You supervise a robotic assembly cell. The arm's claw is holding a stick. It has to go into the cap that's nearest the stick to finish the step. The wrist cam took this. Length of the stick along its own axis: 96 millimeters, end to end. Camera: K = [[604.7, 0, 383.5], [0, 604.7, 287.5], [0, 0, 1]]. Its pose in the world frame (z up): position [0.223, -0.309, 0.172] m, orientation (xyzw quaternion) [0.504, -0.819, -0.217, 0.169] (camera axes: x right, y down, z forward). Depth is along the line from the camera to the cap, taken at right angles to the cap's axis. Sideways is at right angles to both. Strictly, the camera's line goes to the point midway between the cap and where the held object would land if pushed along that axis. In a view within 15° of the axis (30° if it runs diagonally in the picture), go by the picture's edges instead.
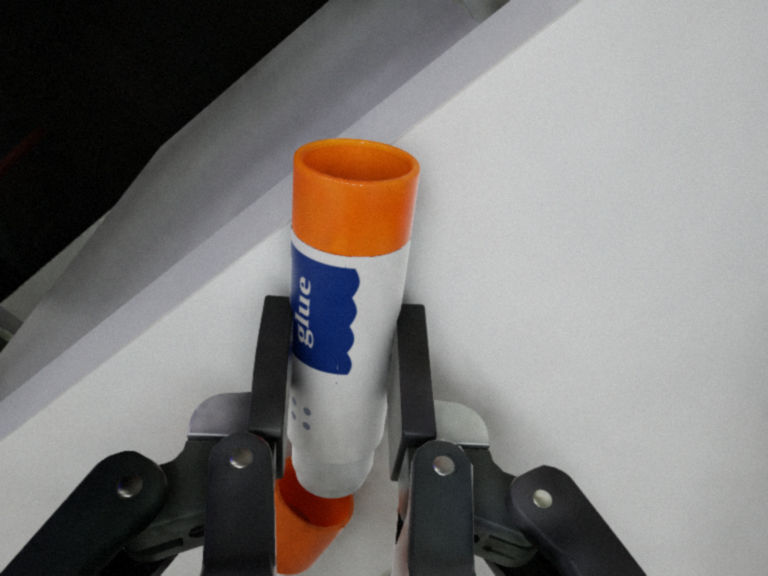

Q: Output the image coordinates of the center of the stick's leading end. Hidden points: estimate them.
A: [331, 468]
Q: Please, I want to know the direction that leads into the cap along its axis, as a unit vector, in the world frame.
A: [-0.55, 0.83, 0.00]
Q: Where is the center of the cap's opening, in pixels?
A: [315, 490]
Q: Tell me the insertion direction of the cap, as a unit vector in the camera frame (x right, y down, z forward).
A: [-0.51, 0.75, 0.43]
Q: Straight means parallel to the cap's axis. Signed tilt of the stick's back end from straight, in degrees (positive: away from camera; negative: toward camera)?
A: -12°
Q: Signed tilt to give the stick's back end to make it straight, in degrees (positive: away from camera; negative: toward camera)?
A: +12°
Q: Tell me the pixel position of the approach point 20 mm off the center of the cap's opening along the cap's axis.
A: [346, 448]
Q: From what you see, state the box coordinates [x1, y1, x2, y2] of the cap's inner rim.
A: [278, 457, 350, 527]
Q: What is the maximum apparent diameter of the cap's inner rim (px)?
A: 81
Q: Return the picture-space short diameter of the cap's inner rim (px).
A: 59
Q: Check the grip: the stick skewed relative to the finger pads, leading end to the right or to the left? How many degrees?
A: 0 deg
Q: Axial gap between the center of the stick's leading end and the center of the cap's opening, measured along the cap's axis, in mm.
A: 10.7 mm
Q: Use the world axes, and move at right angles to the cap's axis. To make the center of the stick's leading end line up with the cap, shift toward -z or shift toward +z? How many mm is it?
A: 0.1 mm -z
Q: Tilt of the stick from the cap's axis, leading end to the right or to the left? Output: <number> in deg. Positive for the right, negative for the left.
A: +22
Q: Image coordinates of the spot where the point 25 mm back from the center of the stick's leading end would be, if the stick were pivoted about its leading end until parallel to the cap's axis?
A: [374, 412]
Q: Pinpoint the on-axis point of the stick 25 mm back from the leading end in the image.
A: [336, 405]
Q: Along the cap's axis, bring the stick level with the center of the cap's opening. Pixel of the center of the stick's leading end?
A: [315, 490]
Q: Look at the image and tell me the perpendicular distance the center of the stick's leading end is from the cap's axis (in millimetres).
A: 0.1
